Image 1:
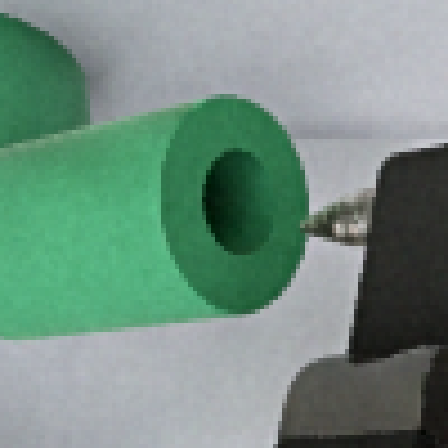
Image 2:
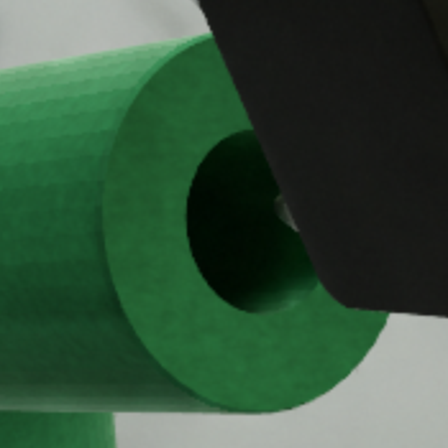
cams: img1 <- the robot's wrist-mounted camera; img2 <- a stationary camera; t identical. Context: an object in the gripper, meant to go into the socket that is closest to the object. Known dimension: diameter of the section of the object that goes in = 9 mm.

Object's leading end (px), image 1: (302, 227)
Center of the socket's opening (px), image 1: (240, 201)
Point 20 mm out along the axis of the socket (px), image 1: (355, 180)
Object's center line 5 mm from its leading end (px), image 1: (333, 222)
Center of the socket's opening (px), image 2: (262, 221)
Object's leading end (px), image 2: (280, 206)
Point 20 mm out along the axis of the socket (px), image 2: (432, 208)
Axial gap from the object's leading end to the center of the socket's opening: 8.9 mm
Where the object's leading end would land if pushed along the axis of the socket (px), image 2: (209, 212)
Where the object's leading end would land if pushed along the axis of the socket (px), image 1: (253, 235)
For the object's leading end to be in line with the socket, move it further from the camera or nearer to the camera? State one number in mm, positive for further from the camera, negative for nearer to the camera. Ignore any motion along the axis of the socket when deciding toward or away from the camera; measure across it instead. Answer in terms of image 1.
-1.7
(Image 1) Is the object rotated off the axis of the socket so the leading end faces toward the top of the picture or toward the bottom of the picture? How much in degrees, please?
Up, 1 degree
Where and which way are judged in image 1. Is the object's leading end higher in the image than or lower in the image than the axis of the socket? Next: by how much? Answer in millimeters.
Lower, 4.8 mm
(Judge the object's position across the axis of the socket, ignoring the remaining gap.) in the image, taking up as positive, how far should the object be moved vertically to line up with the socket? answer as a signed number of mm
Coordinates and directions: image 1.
+4.8 mm
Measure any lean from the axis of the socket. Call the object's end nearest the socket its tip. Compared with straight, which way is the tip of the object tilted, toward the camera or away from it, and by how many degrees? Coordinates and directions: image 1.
Toward the camera, 5°
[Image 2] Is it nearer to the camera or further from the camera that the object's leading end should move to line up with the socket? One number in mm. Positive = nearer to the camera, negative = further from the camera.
-5.0
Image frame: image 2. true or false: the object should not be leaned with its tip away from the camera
true
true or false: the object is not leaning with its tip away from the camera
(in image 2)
false
